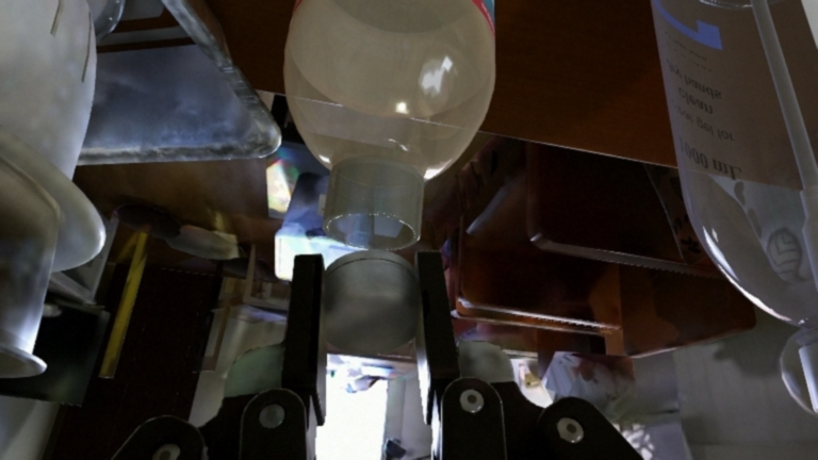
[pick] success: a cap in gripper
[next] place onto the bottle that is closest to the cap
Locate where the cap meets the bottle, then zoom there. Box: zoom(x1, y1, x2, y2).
zoom(280, 190, 460, 370)
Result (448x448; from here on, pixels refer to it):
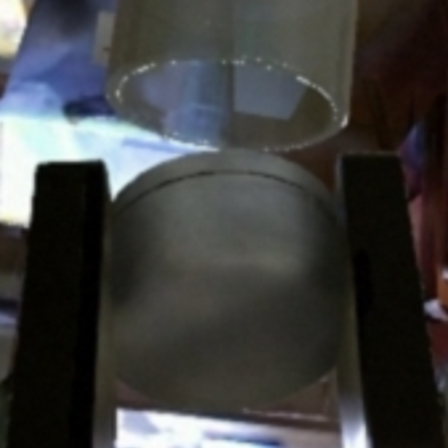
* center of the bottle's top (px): [226, 107]
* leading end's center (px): [222, 233]
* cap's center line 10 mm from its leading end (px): [225, 303]
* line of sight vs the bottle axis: 67°
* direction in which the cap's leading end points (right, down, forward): [-0.10, -0.65, 0.75]
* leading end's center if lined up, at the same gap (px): [215, 200]
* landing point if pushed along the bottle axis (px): [232, 146]

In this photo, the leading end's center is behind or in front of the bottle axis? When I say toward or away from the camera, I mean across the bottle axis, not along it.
behind

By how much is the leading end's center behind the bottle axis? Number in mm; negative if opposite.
11.0

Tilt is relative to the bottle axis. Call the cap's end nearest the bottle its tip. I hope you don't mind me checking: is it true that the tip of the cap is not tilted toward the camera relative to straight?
Yes

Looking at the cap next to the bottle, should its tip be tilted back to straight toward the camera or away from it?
Its tip should be tilted back toward the camera.
